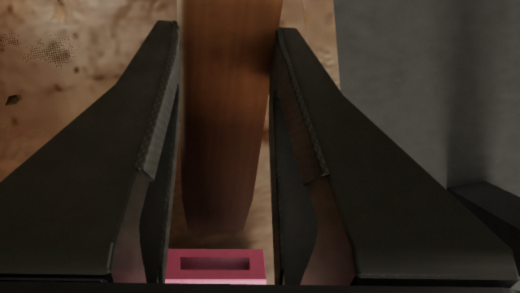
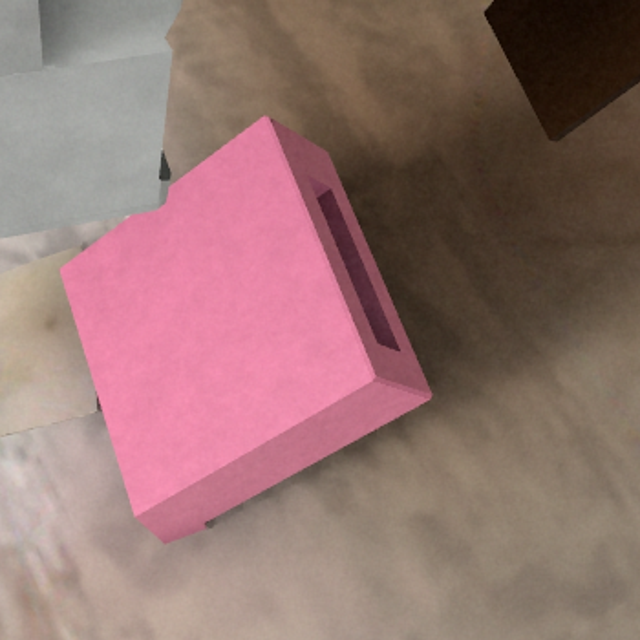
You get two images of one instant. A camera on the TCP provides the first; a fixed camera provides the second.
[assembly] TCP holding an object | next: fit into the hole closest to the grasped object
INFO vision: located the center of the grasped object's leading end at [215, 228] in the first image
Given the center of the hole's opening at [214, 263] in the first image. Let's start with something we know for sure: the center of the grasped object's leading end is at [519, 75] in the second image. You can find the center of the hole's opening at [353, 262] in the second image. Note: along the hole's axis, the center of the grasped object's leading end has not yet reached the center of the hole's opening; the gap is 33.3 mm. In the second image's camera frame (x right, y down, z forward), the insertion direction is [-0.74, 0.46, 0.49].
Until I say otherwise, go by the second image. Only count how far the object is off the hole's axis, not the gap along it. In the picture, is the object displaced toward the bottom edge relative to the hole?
No

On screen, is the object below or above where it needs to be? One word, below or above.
above

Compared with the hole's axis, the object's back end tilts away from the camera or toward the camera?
Toward

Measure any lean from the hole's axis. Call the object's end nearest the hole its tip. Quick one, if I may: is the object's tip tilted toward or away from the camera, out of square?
Away

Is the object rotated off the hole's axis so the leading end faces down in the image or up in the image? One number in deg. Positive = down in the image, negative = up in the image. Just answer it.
8

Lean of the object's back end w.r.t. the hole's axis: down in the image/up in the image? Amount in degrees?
8° up

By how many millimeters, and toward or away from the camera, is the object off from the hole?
13.2 mm toward the camera.

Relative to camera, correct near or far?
Far

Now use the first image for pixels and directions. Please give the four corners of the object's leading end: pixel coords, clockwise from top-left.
[187, 225], [243, 226], [243, 230], [187, 229]

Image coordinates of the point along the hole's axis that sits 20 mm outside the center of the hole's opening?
[216, 226]

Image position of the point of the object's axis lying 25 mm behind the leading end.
[218, 188]

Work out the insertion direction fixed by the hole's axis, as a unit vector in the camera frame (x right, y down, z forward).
[-0.07, 0.82, 0.56]

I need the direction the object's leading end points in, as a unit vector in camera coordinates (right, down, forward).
[-0.09, 0.61, 0.79]

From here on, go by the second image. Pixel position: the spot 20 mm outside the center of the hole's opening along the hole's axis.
[477, 182]

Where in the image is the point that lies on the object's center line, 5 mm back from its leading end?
[551, 45]

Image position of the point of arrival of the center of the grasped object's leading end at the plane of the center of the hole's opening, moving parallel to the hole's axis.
[292, 229]
